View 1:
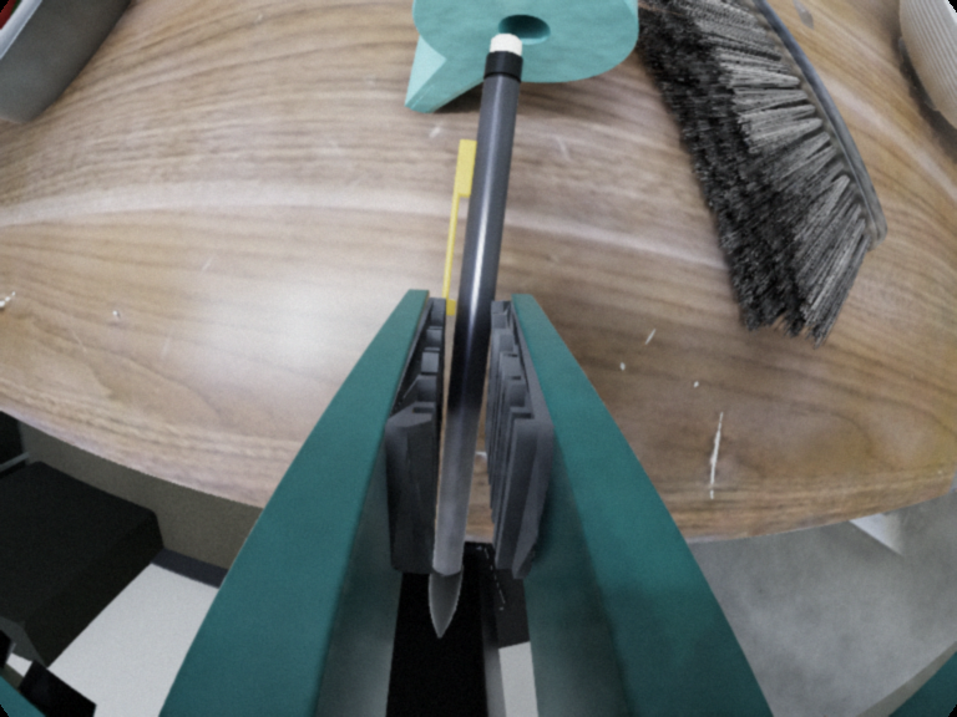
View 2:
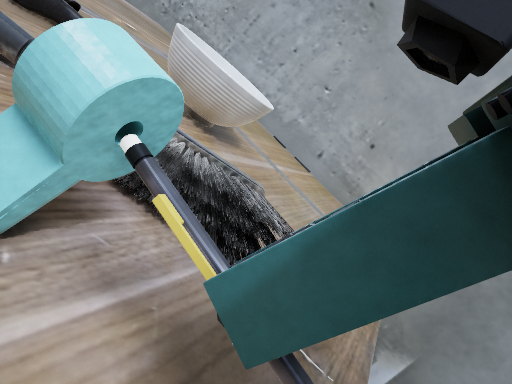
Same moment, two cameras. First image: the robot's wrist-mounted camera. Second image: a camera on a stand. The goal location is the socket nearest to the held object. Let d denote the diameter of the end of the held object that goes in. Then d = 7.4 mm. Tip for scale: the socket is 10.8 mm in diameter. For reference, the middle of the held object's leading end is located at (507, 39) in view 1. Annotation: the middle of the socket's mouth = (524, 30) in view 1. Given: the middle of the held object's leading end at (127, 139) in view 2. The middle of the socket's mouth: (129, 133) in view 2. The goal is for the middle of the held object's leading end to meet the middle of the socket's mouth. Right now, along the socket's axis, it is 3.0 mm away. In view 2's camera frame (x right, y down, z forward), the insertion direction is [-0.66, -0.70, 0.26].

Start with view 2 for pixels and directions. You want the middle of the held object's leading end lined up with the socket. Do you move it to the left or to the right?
Right
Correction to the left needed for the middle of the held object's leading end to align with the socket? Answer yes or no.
No
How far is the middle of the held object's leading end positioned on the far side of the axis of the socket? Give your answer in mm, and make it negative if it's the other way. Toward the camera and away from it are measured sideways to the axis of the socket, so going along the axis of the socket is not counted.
-2.7
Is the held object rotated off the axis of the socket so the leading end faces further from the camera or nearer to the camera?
Nearer
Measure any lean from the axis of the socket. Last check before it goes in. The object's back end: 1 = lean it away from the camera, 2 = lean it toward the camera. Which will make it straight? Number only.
2
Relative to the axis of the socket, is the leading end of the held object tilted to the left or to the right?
Right
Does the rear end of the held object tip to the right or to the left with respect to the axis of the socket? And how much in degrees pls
5° left
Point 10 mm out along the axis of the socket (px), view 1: (519, 66)
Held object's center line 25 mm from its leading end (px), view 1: (493, 148)
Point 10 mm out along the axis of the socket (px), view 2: (146, 153)
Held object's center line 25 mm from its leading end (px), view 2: (168, 198)
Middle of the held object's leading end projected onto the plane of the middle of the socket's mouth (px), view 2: (122, 133)
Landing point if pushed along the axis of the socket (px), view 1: (508, 28)
